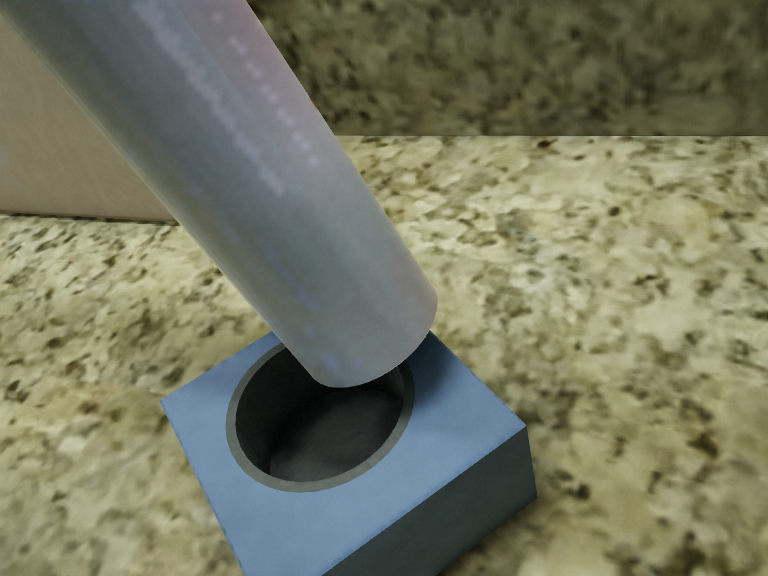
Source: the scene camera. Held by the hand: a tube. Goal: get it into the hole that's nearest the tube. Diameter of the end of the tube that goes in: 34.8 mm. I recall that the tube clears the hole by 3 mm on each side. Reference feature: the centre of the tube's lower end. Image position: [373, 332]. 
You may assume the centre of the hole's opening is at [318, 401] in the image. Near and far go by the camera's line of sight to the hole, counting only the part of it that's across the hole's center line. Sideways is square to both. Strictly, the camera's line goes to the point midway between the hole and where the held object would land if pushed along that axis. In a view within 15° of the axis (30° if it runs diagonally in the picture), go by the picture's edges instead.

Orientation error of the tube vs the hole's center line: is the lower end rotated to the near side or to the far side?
near side
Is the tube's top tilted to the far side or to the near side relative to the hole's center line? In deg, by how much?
15 degrees to the far side
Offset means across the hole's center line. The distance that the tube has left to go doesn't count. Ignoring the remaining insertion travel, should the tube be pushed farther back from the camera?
No.
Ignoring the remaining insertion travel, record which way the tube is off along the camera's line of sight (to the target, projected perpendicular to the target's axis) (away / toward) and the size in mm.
Away, 4.0 mm
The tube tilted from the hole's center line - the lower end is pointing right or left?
right
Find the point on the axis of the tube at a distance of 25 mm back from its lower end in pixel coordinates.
[313, 252]
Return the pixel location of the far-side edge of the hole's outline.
[295, 342]
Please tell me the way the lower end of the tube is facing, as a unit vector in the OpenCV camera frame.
[0.50, 0.70, 0.50]
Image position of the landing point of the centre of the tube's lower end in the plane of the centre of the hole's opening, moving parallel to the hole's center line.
[383, 358]
